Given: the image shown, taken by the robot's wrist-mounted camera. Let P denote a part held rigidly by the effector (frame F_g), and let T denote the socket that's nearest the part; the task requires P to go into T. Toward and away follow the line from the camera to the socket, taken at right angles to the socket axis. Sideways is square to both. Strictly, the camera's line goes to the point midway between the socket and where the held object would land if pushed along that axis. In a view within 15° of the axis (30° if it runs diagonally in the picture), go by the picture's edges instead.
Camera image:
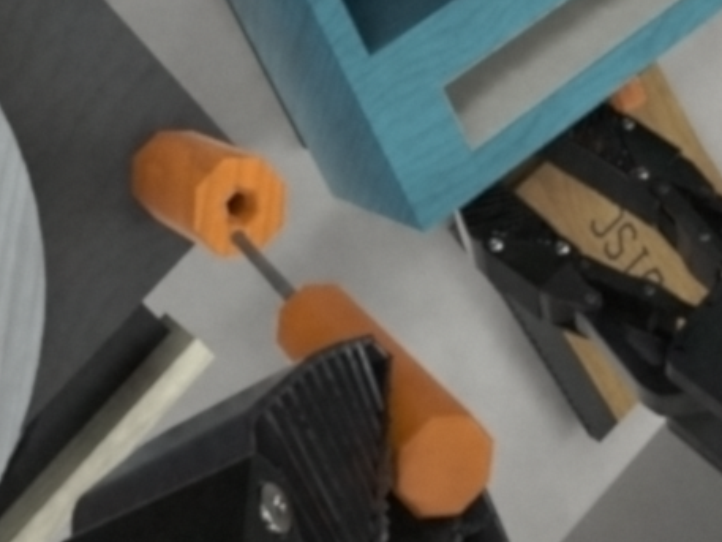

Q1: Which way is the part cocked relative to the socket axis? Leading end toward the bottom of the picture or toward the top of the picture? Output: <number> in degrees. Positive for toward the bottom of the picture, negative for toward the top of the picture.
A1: -7
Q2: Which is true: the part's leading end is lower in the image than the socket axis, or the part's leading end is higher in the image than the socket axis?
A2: lower
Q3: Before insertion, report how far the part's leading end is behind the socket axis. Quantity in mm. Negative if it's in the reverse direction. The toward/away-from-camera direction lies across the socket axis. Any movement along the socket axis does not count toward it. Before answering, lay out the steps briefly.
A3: Leading end at (236, 235), socket at (241, 206)
Gap along the axis ≈ 14.5 mm
Pushed straight in, it lands at (210, 221)
Its miss has a component of 20.7 px toward the viewer
Scale that way ≈ 4.1 px/mm
Offset = 20.7 / 4.1 = 5.0 mm
Final answer: -5.0
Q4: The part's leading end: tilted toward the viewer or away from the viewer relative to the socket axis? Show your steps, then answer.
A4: Leading end at (236, 235)
50 mm back along its center line: (318, 326)
If it were straight, that would be at (351, 298)
The difference has a component of 15.1 px toward the viewer
At about 5.11 px/mm, that's 15.1 / 5.11 = 3.0 mm
Its rear end leans asin(3.0 / 50) = 3° that way, so its leading end points away from the viewer
Final answer: away
